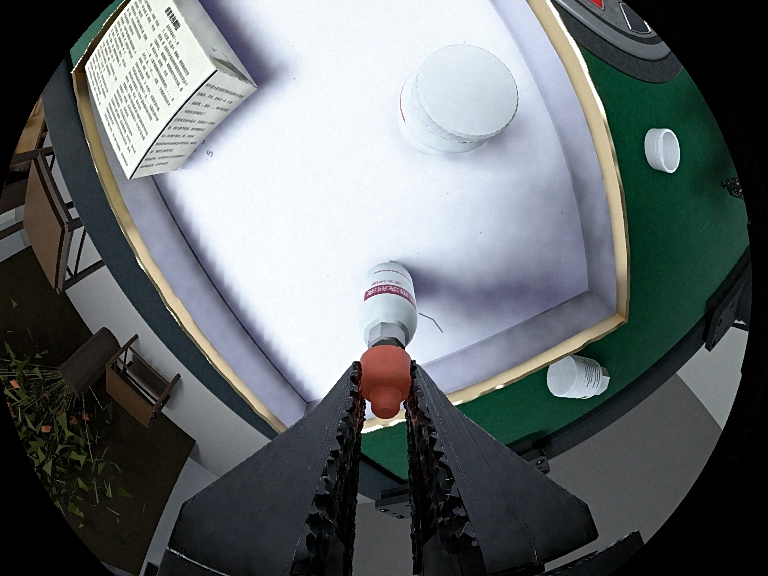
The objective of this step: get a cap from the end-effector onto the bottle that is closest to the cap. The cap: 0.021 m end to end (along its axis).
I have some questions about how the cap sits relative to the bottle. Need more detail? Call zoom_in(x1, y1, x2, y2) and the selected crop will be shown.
zoom_in(320, 300, 460, 440)
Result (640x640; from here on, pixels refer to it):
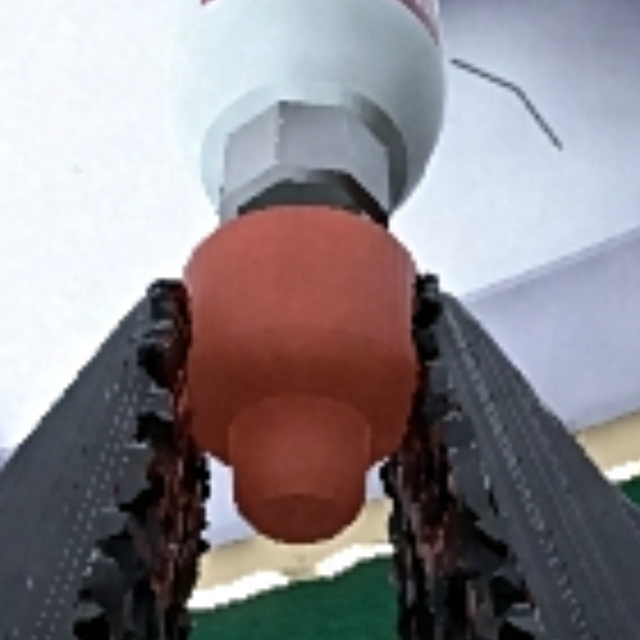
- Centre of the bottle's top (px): (302, 236)
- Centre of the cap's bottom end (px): (300, 291)
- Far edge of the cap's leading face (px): (300, 367)
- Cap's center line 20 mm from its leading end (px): (299, 507)
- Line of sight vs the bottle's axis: 39.4 degrees
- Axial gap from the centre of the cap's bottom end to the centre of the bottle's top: 4.3 mm
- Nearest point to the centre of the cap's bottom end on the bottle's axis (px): (302, 271)
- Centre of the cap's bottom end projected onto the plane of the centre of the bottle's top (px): (301, 255)

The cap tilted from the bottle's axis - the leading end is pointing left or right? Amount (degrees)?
Left, 0.1 degrees

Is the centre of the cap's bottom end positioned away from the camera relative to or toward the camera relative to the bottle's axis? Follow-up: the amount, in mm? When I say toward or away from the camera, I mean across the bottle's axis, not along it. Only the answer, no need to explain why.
Away, 2.0 mm

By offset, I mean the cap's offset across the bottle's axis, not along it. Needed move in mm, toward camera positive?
2.0 mm

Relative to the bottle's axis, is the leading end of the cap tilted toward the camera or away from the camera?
Toward

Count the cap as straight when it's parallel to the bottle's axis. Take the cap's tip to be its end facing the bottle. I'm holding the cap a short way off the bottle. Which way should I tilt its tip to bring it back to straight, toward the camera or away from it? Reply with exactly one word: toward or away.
away
